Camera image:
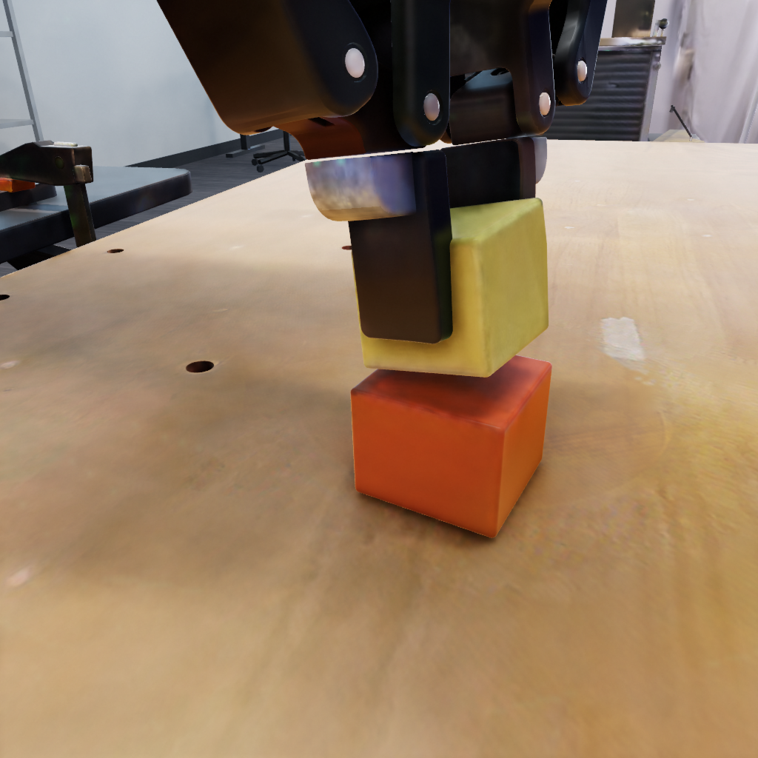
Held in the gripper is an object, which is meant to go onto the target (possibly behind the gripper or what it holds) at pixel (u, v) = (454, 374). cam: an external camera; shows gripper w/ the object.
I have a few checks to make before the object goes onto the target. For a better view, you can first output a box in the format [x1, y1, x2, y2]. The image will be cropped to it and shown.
[320, 220, 640, 540]
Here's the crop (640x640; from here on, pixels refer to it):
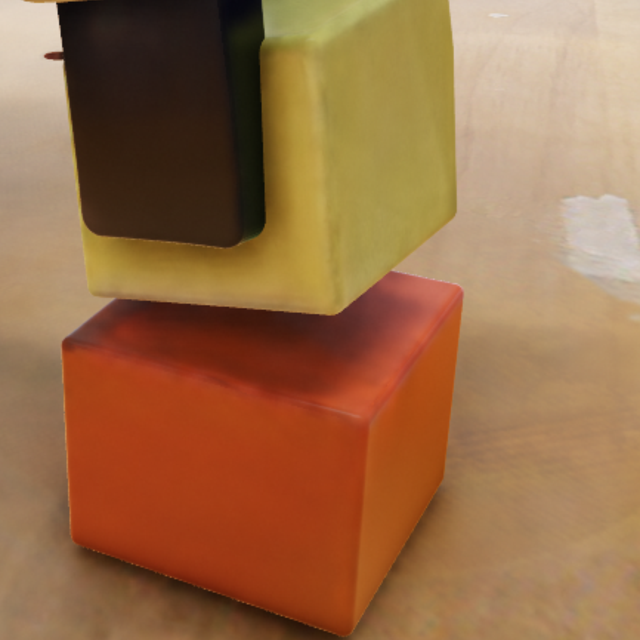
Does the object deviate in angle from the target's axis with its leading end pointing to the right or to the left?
right
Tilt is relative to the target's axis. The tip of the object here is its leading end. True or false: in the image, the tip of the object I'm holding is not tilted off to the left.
True
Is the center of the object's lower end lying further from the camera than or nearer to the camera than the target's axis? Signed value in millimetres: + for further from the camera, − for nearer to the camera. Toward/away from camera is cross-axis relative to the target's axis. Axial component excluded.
0.4
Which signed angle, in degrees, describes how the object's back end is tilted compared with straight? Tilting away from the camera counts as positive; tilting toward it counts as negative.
+4°
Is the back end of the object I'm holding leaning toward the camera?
No.
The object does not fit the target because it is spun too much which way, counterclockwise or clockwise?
clockwise
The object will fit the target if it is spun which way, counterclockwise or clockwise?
counterclockwise
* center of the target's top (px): (269,309)
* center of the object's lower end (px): (274,258)
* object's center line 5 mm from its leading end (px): (267,218)
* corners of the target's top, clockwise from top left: (52,340), (198,227), (470,281), (366,420)
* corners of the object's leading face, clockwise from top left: (86,299), (227,212), (466,217), (339,319)
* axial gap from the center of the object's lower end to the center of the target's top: 6.4 mm
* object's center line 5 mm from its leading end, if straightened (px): (276,218)
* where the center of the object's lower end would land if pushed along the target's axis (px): (272,308)
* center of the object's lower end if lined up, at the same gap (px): (271,260)
